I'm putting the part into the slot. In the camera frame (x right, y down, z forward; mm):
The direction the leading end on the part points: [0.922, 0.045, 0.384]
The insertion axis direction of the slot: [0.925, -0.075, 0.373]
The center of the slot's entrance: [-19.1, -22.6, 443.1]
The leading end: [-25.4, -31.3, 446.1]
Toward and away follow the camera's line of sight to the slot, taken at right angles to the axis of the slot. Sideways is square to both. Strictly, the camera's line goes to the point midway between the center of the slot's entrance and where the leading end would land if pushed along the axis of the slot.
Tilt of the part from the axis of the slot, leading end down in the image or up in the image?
down

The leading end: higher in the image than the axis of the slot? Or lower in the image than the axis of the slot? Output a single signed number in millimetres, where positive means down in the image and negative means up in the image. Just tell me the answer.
-8.9

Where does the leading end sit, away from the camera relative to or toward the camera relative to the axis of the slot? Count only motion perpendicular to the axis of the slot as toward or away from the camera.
away

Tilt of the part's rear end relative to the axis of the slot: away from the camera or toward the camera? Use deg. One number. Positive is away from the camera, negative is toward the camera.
0
